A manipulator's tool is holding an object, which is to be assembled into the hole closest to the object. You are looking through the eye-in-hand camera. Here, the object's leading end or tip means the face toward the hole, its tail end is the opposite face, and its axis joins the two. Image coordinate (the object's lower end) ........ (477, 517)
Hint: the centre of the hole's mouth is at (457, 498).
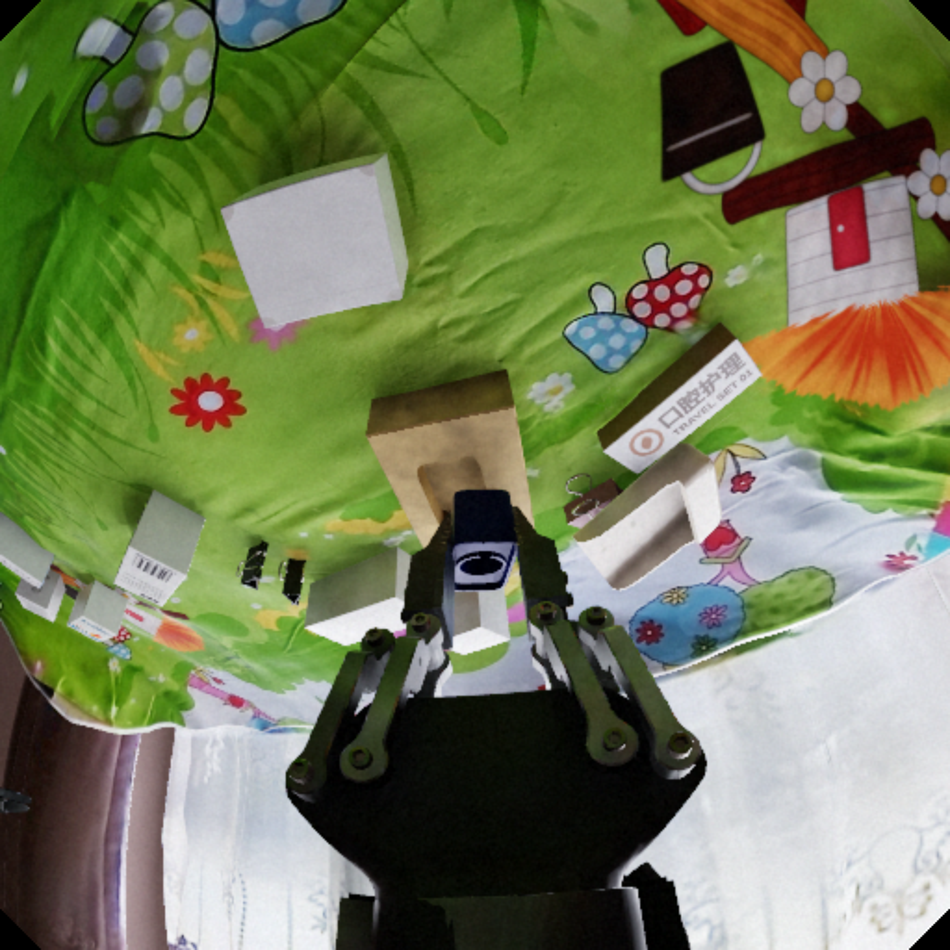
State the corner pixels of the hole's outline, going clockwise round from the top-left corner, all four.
(412, 466), (476, 454), (496, 524), (442, 533)
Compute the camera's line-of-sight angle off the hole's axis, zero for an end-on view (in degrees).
50.2°
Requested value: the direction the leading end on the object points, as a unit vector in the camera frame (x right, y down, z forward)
[-0.06, -0.80, 0.59]
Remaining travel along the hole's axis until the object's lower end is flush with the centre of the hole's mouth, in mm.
11.8 mm
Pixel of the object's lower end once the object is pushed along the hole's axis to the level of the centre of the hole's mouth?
(475, 496)
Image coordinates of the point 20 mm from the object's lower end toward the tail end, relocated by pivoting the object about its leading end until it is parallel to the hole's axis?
(481, 556)
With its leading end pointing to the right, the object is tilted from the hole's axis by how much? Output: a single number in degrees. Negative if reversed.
0.5
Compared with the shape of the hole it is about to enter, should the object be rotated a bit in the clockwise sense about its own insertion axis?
No
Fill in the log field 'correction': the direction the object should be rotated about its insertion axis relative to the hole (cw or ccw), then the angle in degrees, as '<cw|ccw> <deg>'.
ccw 15.1
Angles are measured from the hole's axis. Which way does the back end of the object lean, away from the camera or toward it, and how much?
Away from the camera, 6.3 degrees.
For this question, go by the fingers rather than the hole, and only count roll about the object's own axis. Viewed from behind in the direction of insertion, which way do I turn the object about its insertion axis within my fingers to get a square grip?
Anticlockwise
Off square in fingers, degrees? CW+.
+10.5°
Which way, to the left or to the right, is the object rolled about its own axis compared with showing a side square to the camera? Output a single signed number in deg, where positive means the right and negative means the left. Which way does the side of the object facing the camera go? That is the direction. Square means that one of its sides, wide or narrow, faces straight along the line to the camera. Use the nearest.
6.9
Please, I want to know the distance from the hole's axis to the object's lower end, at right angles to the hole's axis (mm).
8.0 mm
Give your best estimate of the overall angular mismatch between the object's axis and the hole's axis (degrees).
6.3°
